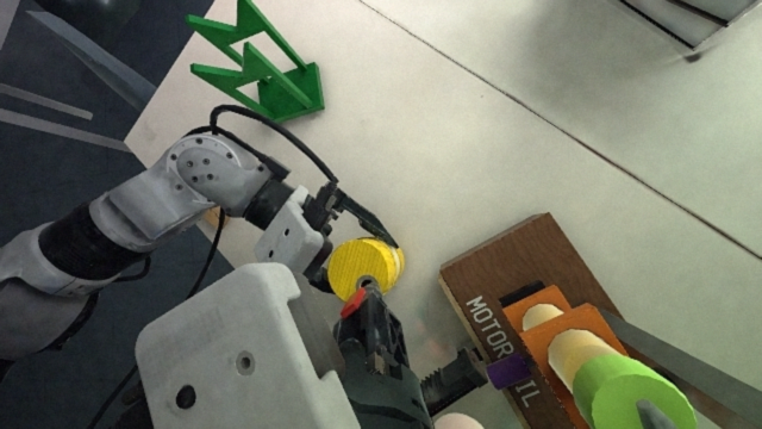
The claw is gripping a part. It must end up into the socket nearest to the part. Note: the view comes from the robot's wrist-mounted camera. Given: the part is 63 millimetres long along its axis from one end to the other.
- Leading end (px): (374, 287)
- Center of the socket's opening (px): (367, 287)
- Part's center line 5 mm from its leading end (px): (373, 289)
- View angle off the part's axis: 24 deg
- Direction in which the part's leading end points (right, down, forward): [0.12, -0.12, 0.99]
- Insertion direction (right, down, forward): [0.25, 0.06, 0.97]
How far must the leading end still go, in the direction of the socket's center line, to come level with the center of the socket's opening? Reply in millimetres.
Hard to tell from this far: probably 0 to 13 mm. A closer look would settle it.
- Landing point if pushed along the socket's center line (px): (375, 286)
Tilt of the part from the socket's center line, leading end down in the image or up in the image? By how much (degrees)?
Hard to tell from this view: somewhere between 31 deg up and 16 deg down. A closer look or another angle would help.
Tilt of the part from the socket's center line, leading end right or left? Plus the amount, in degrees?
Can't tell exactly from this view: somewhere between 33 deg left and 17 deg right. A closer look or another angle would help.
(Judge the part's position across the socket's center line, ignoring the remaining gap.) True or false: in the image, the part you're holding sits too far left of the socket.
False
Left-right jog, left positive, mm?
8 mm
